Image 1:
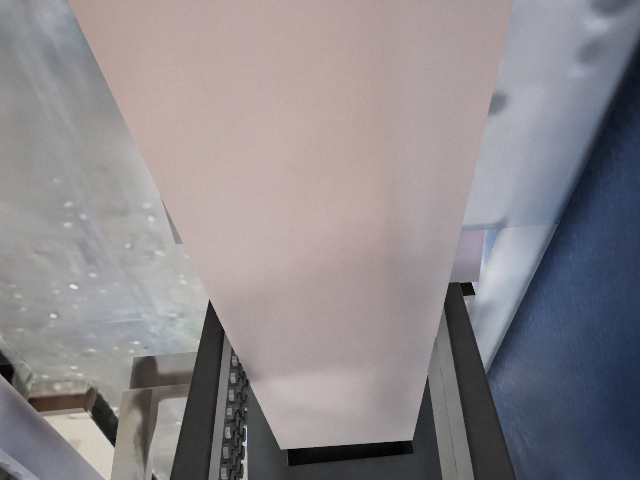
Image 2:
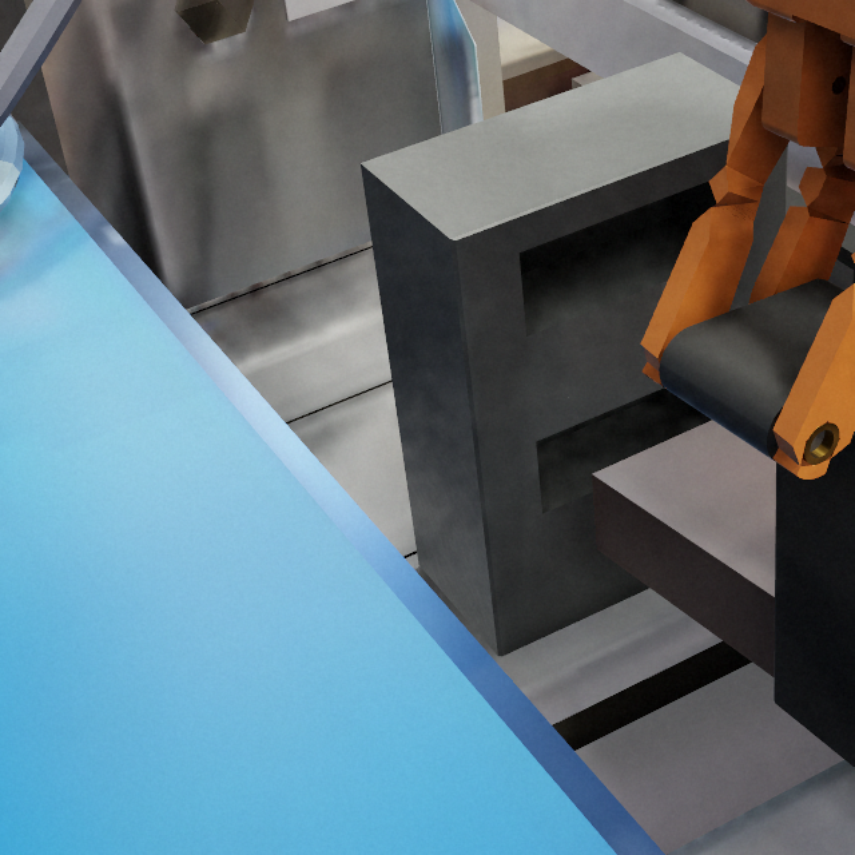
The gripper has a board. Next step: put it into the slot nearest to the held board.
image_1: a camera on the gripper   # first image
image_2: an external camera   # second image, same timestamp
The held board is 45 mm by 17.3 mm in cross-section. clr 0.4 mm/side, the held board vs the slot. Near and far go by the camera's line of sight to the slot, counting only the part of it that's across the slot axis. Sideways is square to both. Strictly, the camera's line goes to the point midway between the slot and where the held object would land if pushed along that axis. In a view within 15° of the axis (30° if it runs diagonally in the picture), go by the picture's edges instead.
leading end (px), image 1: x=344, y=419
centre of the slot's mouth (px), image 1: x=347, y=434
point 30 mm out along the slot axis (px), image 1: x=351, y=400
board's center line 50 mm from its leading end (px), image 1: x=338, y=362
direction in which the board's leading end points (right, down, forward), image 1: [0.07, 0.58, 0.81]
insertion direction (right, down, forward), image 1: [0.00, 0.65, 0.76]
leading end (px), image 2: x=686, y=469
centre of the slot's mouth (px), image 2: x=636, y=436
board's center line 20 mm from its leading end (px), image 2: x=754, y=512
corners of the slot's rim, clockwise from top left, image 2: x=536, y=441, x=729, y=360, x=730, y=431, x=542, y=513
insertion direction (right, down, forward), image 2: [-0.47, -0.48, 0.74]
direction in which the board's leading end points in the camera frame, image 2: [-0.53, -0.39, 0.75]
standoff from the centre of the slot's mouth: 15 mm
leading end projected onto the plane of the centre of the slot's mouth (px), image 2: x=644, y=433
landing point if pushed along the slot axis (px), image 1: x=342, y=435
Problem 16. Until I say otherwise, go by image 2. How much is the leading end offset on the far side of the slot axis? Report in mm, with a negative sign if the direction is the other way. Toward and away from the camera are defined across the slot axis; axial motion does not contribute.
1
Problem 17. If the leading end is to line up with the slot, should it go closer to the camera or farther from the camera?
closer
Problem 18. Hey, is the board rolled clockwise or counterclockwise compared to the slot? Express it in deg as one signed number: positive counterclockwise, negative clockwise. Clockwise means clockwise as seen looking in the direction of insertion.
-3
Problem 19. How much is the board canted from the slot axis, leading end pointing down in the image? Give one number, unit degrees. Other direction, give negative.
7
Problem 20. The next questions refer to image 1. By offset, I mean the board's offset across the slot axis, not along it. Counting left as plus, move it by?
-2 mm
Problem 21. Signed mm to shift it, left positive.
-2 mm
